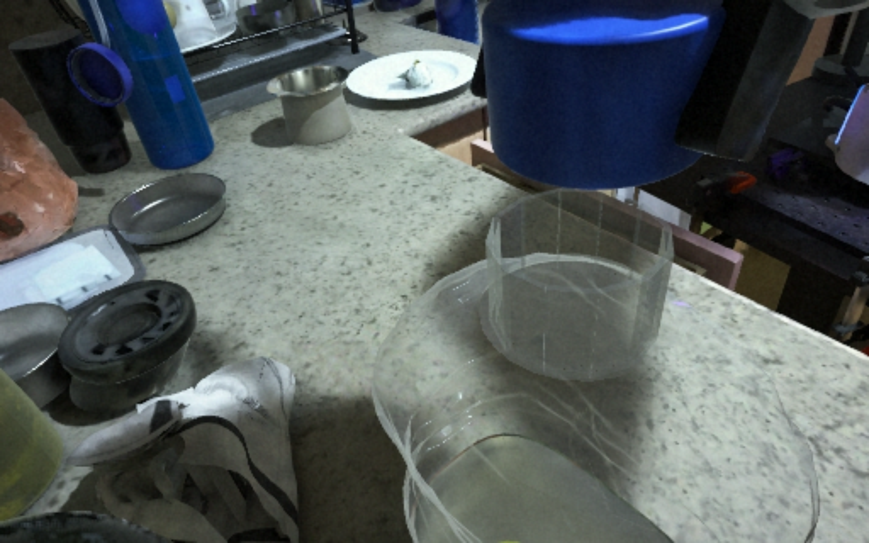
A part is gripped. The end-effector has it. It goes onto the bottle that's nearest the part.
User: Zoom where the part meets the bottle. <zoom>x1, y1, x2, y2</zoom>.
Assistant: <zoom>369, 0, 869, 500</zoom>
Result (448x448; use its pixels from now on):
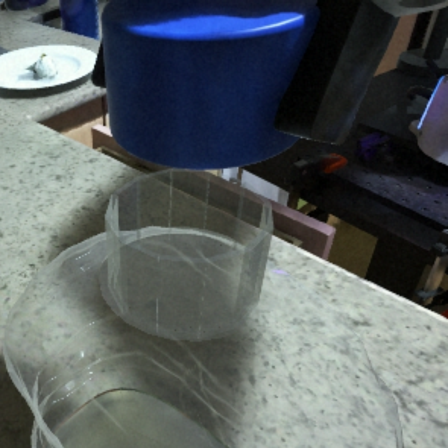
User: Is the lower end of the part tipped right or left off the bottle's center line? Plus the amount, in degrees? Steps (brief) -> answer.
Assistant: Lower end at (203, 121)
20 mm back along its center line: (208, 29)
If it were straight, that would be at (211, 28)
The difference has a component of 3.1 px left
At about 5.23 px/mm, that's 3.1 / 5.23 = 0.6 mm
Its top leans asin(0.6 / 20) = 2° that way, so its lower end points right
So: 2 degrees right
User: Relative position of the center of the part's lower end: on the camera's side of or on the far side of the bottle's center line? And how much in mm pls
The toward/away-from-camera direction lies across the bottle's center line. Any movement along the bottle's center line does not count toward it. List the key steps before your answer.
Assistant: Lower end at (203, 121), bottle at (187, 209)
Gap along the axis ≈ 14.6 mm
Pushed straight on, it lands at (199, 177)
Its miss has a component of 32.1 px away from the camera
Scale that way ≈ 2.37 px/mm
Offset = 32.1 / 2.37 = 13.5 mm
So: 13.5 mm to the far side
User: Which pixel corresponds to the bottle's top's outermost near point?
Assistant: (182, 262)
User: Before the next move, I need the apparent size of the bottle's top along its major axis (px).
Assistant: 167
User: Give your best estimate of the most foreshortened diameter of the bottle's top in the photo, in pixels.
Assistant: 94
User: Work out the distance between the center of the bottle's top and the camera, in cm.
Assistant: 11.6 cm
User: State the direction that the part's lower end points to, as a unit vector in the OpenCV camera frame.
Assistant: [0.14, 0.76, 0.64]
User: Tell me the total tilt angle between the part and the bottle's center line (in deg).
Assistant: 3
